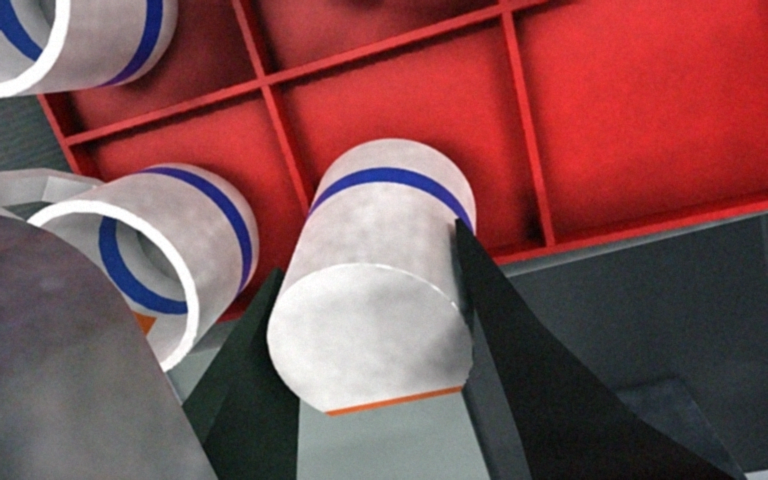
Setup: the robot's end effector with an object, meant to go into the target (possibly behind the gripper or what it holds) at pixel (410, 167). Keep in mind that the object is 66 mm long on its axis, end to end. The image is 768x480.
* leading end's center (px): (394, 216)
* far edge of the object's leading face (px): (371, 279)
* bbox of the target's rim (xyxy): [267, 12, 547, 291]
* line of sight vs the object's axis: 26°
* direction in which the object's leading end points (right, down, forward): [0.10, -0.48, 0.87]

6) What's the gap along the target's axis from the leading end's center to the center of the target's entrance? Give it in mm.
Hard to tell when looking along the axis: about 0 to 12 mm. A side view would settle it.
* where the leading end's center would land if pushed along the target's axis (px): (397, 208)

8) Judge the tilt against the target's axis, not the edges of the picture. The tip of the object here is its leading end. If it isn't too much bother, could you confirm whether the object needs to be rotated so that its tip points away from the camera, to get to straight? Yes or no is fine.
Yes

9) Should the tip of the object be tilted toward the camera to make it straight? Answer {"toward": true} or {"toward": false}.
{"toward": false}

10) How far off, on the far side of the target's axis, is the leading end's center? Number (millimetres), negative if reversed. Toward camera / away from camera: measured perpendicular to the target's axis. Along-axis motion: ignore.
+14.7

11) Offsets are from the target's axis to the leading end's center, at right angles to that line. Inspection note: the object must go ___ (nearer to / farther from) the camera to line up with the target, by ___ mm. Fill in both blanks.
Nearer to, 14.7 mm
